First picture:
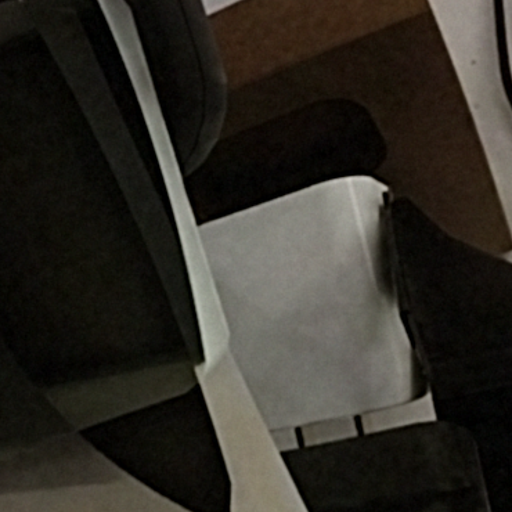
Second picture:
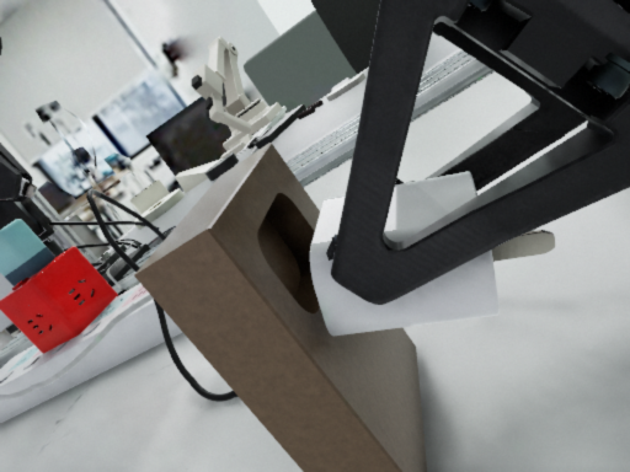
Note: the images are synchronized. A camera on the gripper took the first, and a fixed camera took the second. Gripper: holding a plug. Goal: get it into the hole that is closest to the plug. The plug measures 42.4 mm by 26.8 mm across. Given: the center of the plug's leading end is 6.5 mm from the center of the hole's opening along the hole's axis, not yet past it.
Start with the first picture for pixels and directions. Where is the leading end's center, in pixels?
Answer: [284, 214]

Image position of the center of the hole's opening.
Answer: [278, 166]

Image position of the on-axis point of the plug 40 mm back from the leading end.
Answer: [328, 405]

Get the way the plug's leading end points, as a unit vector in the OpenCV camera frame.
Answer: [-0.21, -0.95, 0.23]

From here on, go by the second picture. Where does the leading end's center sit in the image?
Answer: [329, 263]

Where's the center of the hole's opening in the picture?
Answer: [296, 248]

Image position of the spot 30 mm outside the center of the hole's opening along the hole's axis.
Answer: [387, 195]

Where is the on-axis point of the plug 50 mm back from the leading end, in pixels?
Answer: [515, 233]

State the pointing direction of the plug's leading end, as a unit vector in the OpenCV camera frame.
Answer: [-0.96, 0.16, 0.23]

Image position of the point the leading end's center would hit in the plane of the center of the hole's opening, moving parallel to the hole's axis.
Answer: [310, 273]

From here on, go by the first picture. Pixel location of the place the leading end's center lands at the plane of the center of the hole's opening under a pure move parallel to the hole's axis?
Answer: [280, 188]

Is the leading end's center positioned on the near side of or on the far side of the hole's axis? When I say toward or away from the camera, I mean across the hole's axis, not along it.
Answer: far side

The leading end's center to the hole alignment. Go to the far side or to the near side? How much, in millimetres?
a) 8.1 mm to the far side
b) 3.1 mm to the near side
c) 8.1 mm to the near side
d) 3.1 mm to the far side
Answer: c

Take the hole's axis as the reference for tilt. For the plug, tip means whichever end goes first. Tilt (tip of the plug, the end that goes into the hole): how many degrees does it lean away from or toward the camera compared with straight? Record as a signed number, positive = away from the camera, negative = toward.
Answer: -20°

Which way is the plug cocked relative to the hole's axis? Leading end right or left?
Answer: left

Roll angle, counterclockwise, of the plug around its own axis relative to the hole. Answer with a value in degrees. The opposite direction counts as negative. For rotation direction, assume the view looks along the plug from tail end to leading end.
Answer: 4
